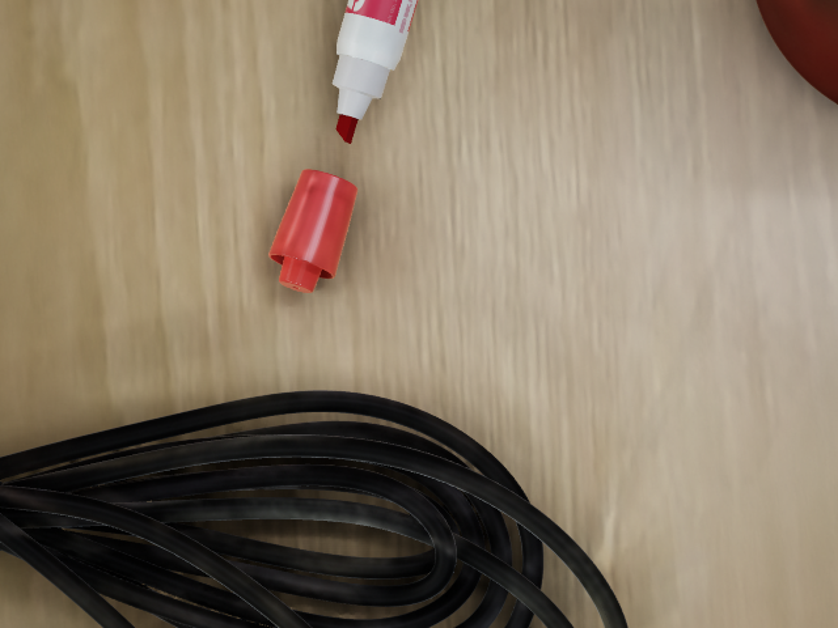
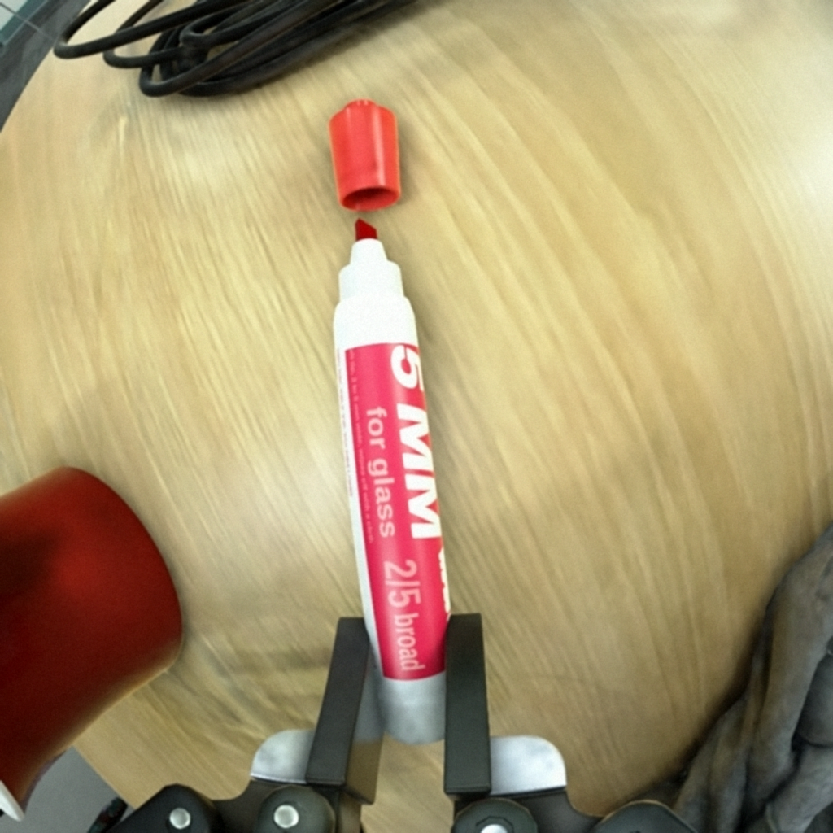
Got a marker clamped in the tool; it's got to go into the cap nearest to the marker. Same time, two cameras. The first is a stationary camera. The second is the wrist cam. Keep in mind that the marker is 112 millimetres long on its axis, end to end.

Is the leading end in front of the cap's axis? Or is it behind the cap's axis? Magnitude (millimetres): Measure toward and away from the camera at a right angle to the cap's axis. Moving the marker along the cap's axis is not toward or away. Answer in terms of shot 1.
8 mm in front
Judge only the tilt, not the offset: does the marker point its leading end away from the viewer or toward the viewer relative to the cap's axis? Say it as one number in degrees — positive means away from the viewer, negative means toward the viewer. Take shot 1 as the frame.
10
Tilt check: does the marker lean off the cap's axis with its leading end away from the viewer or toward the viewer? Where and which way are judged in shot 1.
away
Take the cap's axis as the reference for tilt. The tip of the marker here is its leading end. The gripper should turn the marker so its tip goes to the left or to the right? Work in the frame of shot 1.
So the tip goes to the left.
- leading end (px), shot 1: (344, 142)
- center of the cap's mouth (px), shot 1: (330, 179)
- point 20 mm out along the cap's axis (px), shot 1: (354, 106)
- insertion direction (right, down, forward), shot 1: [-0.30, 0.94, -0.13]
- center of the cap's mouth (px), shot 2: (369, 199)
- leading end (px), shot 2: (361, 221)
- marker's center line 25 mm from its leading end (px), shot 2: (370, 326)
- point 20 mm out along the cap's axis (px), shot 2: (377, 275)
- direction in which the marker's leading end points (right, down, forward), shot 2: [-0.11, -0.99, 0.08]
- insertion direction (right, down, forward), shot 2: [-0.11, -0.99, -0.10]
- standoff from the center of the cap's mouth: 9 mm
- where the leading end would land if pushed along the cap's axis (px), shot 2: (358, 187)
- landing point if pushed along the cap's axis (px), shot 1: (333, 174)
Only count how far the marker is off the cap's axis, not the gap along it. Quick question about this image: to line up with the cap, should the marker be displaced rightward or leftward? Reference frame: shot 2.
It should be displaced rightward.
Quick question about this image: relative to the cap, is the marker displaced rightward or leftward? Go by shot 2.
It's displaced leftward.
